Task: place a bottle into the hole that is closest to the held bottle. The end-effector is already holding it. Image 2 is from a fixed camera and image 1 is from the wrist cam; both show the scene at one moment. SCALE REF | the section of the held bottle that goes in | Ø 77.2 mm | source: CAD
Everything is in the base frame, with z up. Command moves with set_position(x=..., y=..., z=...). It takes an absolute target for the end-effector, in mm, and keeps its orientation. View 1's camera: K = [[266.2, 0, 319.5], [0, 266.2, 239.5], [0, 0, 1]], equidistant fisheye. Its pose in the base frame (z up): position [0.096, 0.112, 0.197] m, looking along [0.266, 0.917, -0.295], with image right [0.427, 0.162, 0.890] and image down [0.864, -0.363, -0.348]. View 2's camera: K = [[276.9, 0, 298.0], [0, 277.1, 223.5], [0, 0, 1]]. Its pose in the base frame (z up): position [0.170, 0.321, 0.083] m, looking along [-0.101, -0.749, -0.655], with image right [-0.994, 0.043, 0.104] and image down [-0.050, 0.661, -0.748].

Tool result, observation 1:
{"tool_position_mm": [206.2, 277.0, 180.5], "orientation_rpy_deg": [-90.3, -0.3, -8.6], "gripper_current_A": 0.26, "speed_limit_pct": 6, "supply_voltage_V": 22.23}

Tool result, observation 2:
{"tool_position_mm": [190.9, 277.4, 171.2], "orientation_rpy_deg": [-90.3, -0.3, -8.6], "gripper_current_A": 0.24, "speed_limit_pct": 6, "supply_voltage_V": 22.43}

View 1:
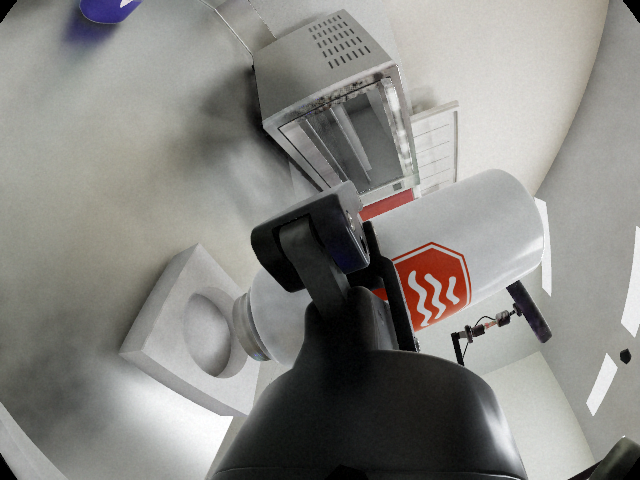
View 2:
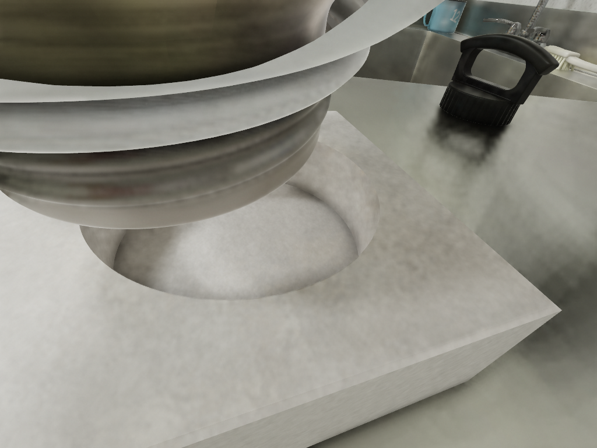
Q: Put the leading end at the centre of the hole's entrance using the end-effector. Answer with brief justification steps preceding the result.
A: Now at [190.9, 277.4, 171.2]
Move by [-11.4, -12.1, -22.2]
x: 190.9 - 11.4 = 179.5
y: 277.4 - 12.1 = 265.3
z: 171.2 - 22.2 = 149.0
Final answer: set_position(x=179.5, y=265.3, z=149.0)
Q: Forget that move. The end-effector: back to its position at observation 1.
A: set_position(x=206.2, y=277.0, z=180.5)
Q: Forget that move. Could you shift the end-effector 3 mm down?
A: set_position(x=190.9, y=277.4, z=168.2)
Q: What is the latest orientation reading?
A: [-90.3, -0.3, -8.6]
